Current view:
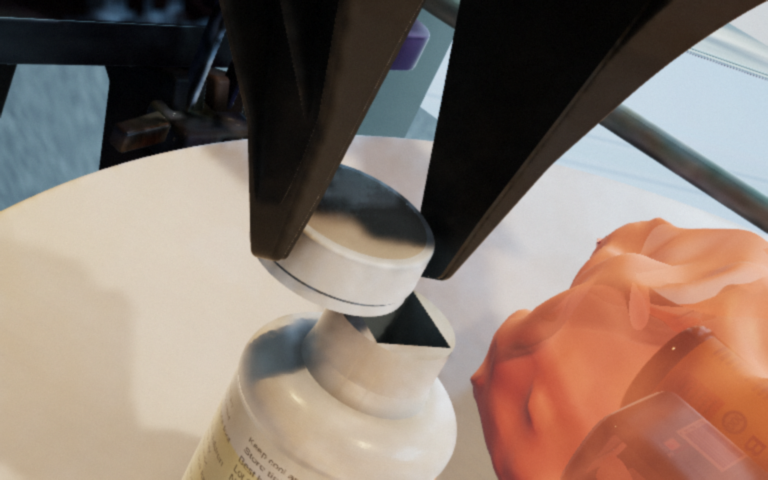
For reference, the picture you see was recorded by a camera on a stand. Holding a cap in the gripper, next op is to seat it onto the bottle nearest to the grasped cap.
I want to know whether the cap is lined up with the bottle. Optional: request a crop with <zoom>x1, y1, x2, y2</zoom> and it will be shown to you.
<zoom>100, 30, 550, 480</zoom>
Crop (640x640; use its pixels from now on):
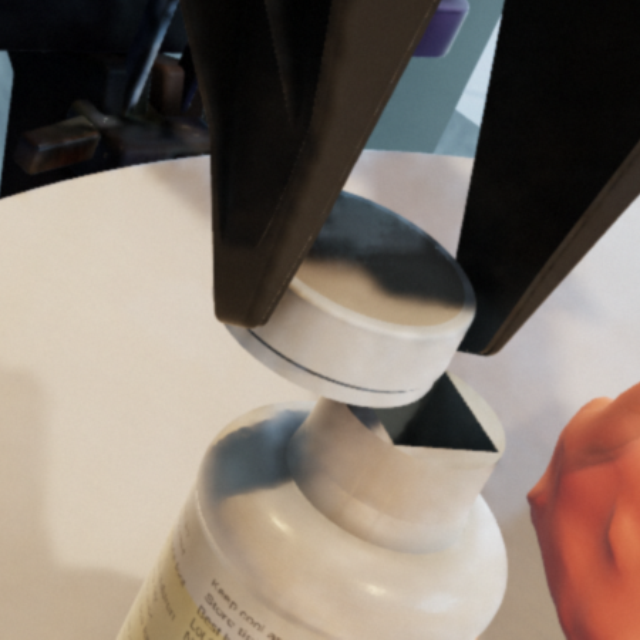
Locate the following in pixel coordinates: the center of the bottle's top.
[420, 406]
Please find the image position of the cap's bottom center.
[326, 327]
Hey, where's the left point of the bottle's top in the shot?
[336, 360]
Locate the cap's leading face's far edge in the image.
[356, 279]
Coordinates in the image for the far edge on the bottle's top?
[439, 365]
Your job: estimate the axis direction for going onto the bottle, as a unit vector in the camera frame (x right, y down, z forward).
[-0.42, 0.79, 0.45]
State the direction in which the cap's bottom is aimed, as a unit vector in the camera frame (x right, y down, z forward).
[-0.41, 0.78, 0.47]
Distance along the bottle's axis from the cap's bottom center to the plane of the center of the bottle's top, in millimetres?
9 mm
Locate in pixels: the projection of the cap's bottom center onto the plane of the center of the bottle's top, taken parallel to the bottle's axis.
[304, 369]
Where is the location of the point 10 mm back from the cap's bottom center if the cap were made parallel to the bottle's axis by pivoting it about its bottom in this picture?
[352, 276]
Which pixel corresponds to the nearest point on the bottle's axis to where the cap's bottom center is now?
[443, 366]
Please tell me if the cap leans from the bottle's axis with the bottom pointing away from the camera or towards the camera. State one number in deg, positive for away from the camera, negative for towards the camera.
+1
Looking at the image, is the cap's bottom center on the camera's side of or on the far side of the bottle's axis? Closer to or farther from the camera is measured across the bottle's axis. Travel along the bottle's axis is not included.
Camera's side
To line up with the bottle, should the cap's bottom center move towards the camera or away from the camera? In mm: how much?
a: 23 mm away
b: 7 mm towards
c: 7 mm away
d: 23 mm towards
c
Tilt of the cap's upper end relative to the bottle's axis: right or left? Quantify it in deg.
0 degrees
